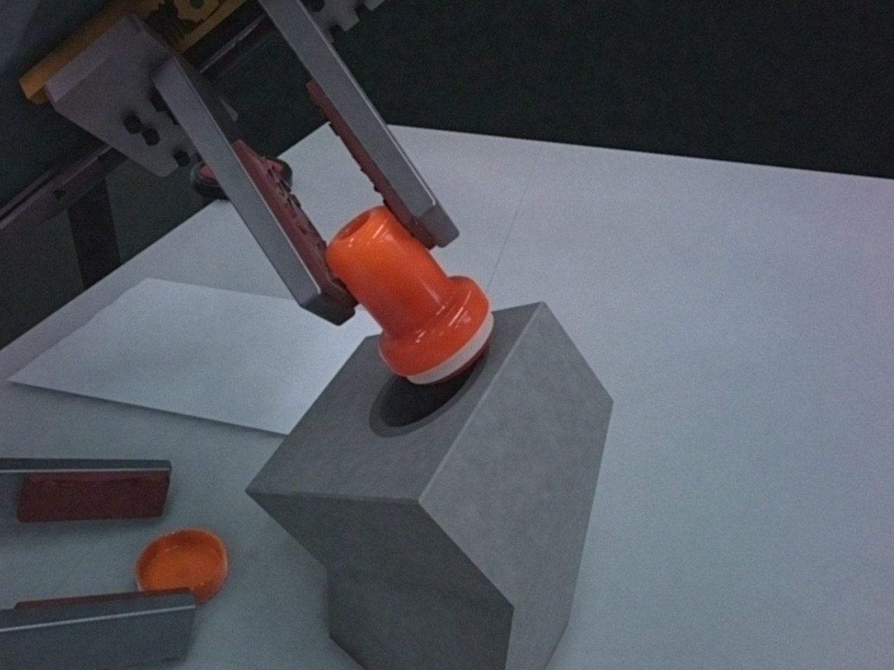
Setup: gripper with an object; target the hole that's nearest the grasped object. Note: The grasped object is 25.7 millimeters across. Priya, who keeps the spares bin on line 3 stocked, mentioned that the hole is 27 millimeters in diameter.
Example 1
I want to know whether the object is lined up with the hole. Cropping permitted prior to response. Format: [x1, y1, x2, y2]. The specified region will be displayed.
[320, 210, 670, 560]
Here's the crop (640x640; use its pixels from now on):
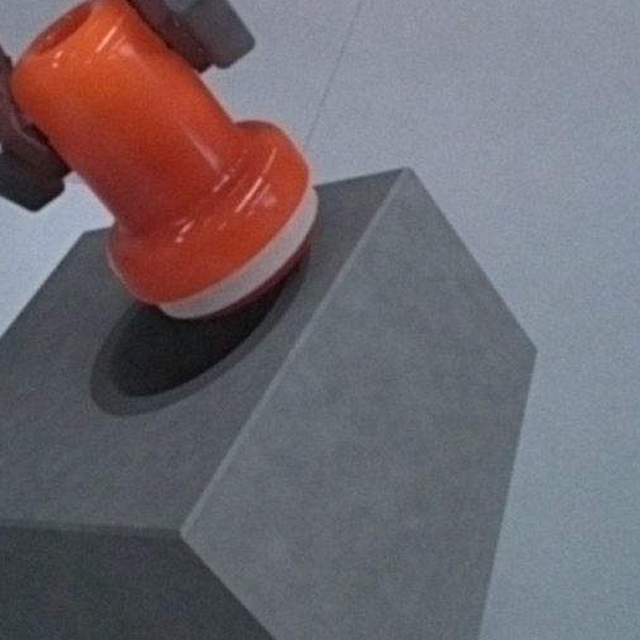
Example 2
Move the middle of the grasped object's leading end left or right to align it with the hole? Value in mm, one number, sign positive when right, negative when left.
-9
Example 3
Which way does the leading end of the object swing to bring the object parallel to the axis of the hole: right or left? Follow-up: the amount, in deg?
Left, 1 degree
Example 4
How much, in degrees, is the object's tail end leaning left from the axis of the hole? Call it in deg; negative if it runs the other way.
1
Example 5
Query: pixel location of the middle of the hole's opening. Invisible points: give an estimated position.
(197, 314)
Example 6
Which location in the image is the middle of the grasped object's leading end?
(245, 258)
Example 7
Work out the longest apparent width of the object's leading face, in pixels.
183 px
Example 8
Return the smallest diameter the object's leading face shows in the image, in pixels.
78 px
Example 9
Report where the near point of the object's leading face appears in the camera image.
(273, 289)
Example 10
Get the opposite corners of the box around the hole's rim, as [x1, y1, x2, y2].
[109, 237, 289, 397]
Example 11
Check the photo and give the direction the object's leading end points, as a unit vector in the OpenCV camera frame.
[0.57, 0.71, 0.41]
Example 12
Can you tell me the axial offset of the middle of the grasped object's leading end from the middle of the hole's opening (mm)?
3 mm
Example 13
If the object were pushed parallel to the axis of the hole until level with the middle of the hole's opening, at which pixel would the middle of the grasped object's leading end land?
(259, 276)
